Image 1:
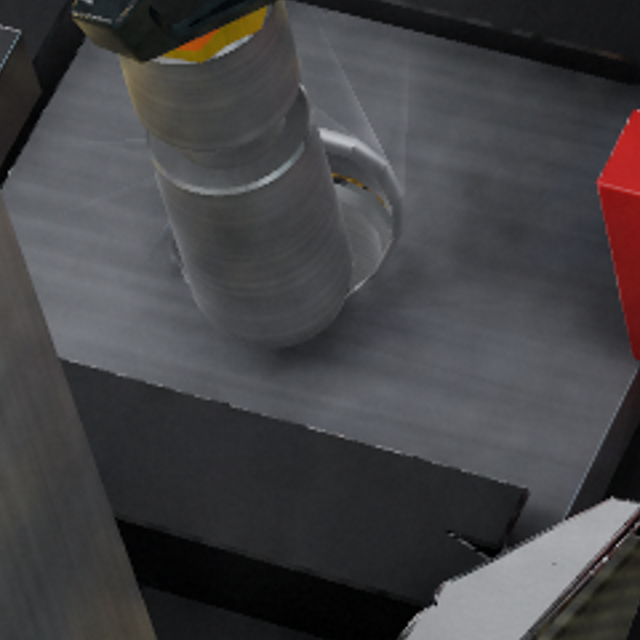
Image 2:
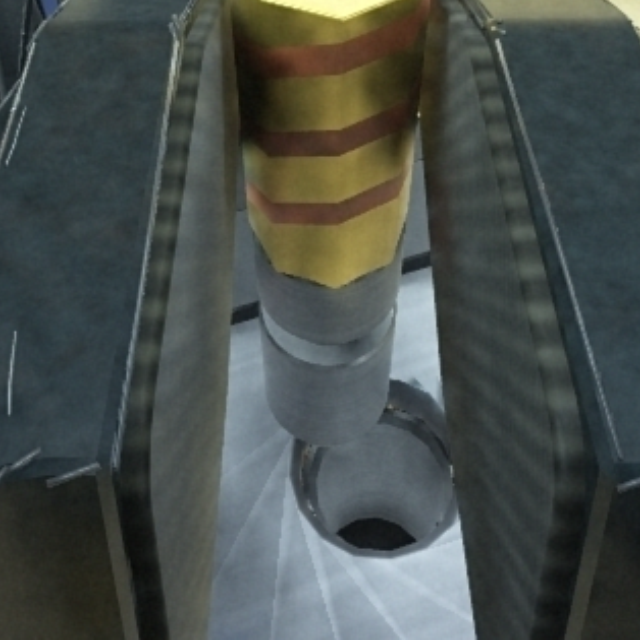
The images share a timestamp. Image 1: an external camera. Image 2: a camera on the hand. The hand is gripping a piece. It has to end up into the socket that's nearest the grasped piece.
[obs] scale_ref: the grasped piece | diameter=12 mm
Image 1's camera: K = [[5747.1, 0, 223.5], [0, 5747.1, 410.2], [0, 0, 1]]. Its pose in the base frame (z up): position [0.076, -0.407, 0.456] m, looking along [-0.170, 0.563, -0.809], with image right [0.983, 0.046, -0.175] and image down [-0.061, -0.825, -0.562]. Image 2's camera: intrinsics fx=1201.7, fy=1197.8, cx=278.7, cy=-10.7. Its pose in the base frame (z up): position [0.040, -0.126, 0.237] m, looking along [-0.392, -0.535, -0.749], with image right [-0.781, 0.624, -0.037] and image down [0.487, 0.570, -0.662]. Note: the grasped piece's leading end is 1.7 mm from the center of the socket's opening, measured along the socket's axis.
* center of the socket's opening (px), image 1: (287, 221)
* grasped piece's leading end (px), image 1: (278, 294)
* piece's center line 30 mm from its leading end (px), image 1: (203, 37)
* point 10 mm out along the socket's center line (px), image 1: (264, 140)
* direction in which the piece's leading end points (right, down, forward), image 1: [0.18, 0.57, 0.80]
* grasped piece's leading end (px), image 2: (326, 396)
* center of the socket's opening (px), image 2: (378, 464)
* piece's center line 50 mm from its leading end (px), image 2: (329, 100)
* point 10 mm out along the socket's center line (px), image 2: (381, 424)
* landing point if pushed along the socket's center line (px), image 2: (326, 403)
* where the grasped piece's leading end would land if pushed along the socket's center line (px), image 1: (282, 307)

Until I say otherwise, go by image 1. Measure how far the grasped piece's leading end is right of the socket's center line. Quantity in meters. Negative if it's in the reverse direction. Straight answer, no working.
-0.002

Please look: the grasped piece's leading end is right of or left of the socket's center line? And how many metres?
left, 0.002 m

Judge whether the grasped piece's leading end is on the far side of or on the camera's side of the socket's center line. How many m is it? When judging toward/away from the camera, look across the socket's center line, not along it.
camera's side, 0.008 m

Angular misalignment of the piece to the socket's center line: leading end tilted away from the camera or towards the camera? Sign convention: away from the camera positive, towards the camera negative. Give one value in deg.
-1

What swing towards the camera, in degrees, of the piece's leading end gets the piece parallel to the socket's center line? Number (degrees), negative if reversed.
-1

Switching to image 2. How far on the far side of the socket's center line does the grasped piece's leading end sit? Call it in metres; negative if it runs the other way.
0.006

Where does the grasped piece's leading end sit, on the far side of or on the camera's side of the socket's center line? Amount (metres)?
far side, 0.006 m

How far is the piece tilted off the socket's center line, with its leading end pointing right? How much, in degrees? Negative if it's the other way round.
-1

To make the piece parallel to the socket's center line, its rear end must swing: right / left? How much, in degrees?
left, 1 degree
